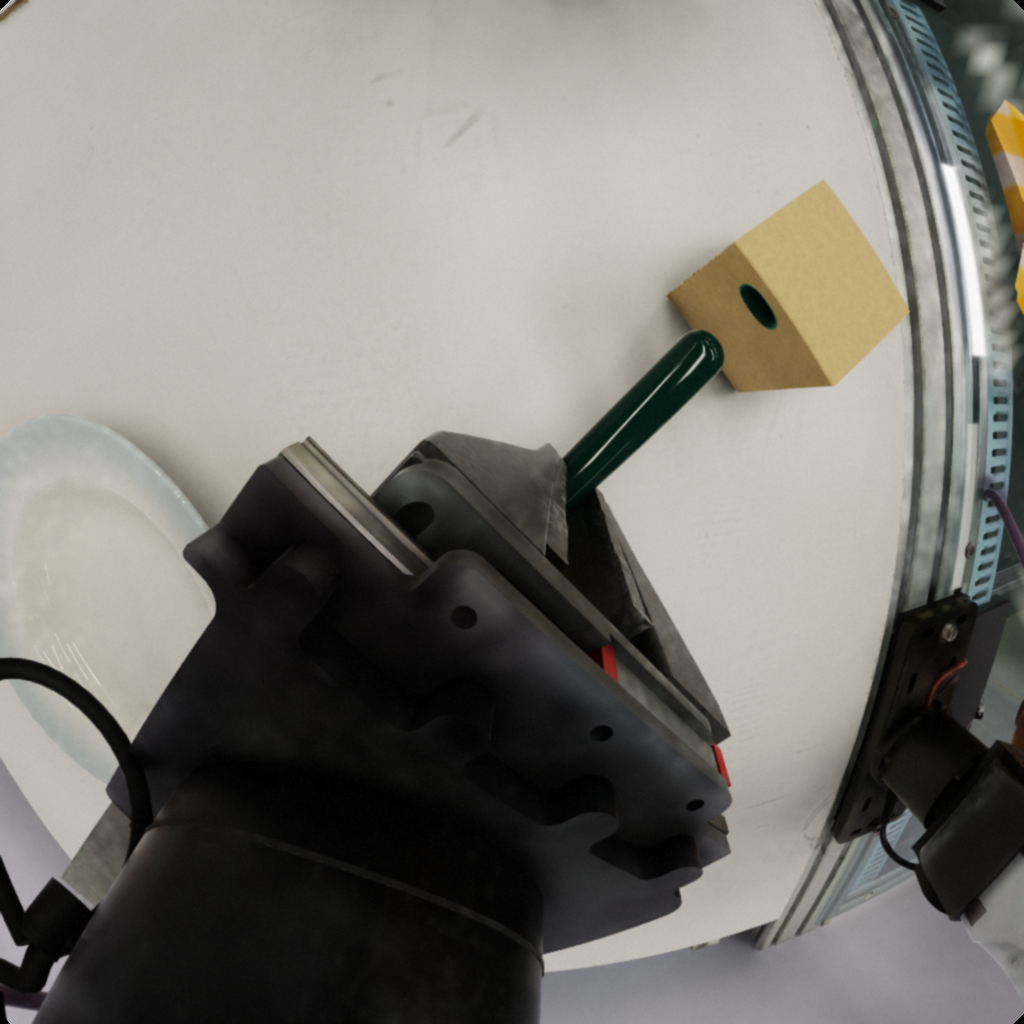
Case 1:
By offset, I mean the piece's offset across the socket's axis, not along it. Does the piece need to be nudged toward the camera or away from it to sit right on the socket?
Away from it

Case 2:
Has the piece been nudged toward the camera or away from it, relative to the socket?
Toward it

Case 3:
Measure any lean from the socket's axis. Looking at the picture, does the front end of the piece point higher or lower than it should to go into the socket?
higher

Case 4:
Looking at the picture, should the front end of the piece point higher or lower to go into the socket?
lower

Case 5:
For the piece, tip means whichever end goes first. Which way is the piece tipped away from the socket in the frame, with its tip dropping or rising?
rising
